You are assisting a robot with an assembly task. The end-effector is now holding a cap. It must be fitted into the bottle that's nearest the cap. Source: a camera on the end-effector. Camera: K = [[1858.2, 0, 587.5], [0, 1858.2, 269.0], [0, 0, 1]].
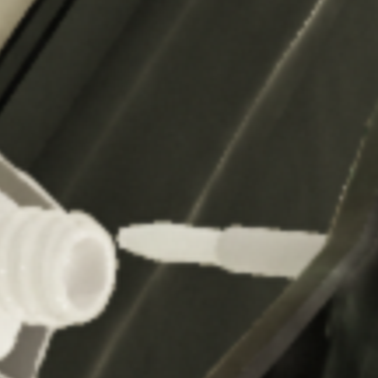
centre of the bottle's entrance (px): (87, 272)
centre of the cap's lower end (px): (124, 238)
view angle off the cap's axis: 55.4°
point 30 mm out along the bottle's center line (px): (352, 306)
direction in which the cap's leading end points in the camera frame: [-0.93, -0.09, 0.35]
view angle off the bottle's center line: 54.7°
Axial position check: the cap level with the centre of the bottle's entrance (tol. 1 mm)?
no
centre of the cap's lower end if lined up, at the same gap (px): (131, 278)
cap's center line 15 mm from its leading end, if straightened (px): (257, 253)
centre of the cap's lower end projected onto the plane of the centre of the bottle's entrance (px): (80, 232)
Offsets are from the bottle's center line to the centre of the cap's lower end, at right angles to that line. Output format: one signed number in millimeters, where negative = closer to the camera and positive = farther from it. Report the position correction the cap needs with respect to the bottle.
2.0
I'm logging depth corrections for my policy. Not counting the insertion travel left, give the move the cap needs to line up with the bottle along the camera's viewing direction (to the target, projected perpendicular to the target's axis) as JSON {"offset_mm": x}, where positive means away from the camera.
{"offset_mm": 2.0}
